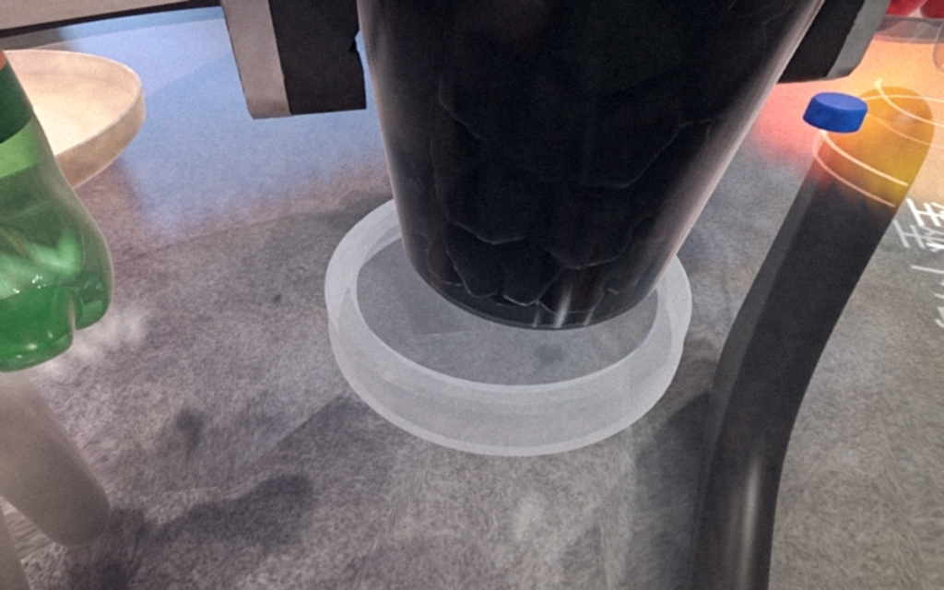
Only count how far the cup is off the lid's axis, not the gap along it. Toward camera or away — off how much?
5.7 mm away from the camera.

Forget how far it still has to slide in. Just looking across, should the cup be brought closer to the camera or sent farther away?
closer

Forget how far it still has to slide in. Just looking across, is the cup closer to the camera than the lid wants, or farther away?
farther away

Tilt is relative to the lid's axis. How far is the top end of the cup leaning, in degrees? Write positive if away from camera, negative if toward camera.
-4°

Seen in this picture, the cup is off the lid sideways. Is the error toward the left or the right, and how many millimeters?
Toward the right, 4.5 mm

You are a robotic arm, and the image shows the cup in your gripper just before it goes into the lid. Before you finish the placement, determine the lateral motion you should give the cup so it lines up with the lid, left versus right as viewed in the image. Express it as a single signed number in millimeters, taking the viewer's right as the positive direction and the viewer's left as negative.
-4.5 mm

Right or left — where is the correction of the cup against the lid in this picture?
Left

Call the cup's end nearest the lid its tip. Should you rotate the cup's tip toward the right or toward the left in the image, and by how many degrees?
Toward the right, 3°
